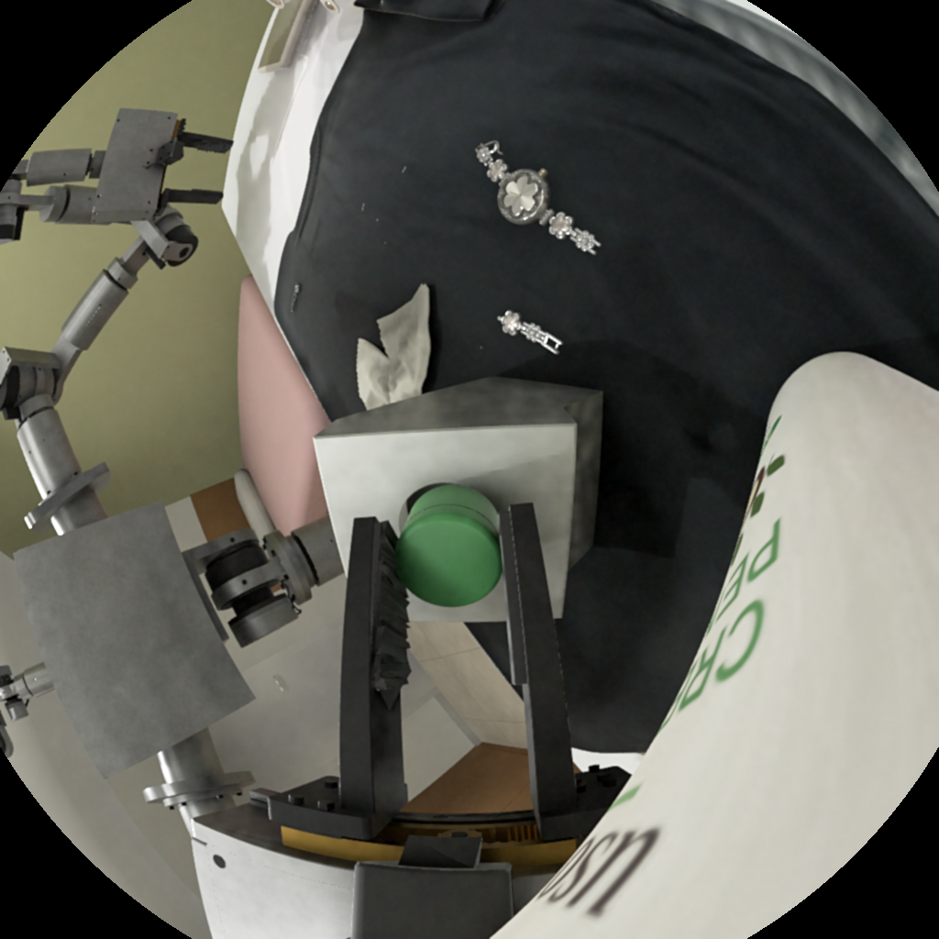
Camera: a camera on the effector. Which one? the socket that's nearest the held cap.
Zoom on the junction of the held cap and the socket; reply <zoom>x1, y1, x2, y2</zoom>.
<zoom>340, 410, 560, 630</zoom>
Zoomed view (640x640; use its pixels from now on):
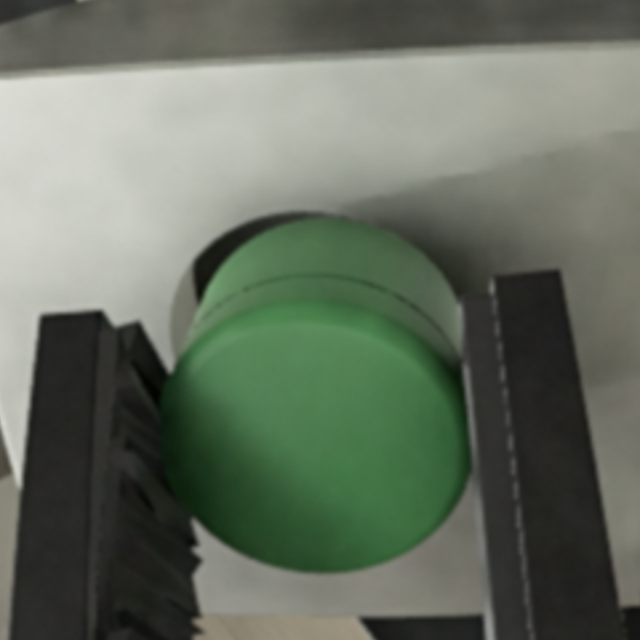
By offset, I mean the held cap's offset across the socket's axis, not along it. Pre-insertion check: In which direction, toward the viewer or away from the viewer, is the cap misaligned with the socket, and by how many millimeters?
Toward the viewer, 2 mm
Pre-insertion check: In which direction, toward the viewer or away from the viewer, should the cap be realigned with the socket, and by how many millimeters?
Away from the viewer, 2 mm
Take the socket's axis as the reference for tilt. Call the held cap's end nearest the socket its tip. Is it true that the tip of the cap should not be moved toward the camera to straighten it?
No
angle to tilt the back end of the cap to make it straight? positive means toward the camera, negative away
-6°
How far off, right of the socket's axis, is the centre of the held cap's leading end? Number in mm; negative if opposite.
2
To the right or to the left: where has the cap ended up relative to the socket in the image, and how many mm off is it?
To the right, 2 mm
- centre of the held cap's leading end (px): [330, 344]
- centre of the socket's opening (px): [311, 342]
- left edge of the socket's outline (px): [169, 318]
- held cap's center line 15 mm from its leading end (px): [321, 403]
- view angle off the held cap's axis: 26 degrees
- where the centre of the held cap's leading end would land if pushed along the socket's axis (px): [332, 330]
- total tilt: 6 degrees
